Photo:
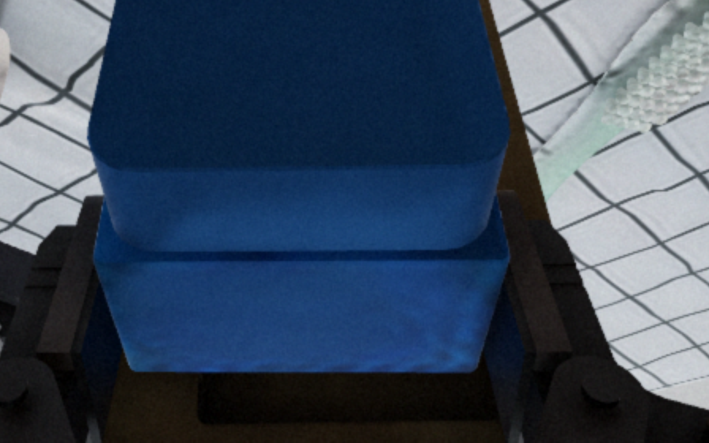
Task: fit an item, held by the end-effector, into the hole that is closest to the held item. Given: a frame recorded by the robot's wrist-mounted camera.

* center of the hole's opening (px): (354, 264)
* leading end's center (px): (299, 225)
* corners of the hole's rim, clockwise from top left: (206, 144), (478, 139), (542, 419), (196, 424)
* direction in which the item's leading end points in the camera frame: [0.05, 0.71, 0.70]
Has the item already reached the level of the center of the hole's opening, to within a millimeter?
no
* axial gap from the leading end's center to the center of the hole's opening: 18.4 mm
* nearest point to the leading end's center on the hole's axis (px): (360, 222)
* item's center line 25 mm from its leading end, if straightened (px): (301, 155)
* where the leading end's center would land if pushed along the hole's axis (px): (297, 267)
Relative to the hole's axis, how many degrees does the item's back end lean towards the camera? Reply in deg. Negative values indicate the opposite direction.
-3
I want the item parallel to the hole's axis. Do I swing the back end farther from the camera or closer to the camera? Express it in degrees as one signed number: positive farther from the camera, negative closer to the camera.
-3
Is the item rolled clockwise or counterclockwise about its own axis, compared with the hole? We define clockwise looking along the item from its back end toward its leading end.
clockwise
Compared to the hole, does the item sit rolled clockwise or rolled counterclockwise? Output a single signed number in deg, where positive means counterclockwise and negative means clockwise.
-2
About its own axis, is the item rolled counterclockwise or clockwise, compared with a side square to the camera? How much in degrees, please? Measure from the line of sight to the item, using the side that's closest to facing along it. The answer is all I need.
0 degrees
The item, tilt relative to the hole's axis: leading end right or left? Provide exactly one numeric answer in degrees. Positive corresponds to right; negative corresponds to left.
2
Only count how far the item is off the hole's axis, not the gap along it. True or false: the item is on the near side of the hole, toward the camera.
True
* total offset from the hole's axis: 12.7 mm
